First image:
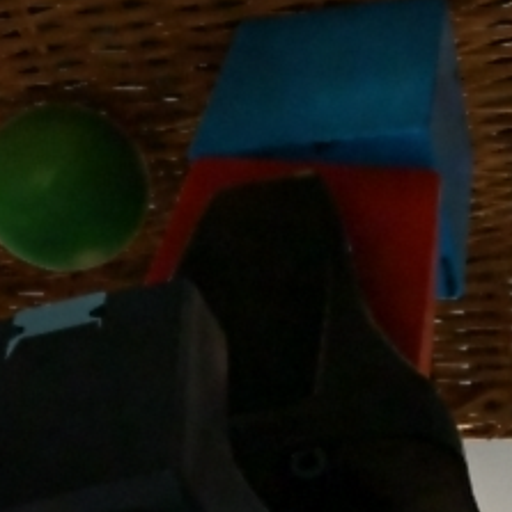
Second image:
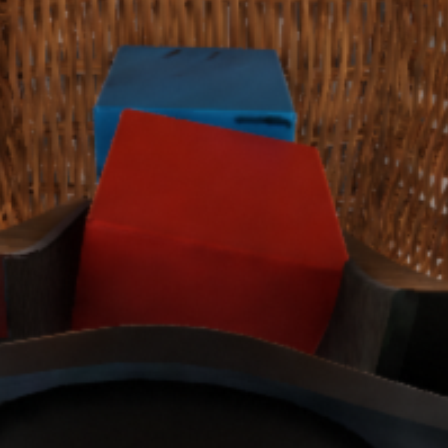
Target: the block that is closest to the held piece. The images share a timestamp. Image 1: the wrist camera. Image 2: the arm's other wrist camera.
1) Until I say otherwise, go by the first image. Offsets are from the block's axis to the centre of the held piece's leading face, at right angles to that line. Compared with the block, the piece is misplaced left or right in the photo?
Left

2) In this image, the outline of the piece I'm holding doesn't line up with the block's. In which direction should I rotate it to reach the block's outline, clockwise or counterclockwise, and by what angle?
Counterclockwise, 11°.

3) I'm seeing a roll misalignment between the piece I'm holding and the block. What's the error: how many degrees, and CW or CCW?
11° CW

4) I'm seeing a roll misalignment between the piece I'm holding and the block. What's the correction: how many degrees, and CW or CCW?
11° CCW

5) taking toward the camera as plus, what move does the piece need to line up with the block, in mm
+3.1 mm
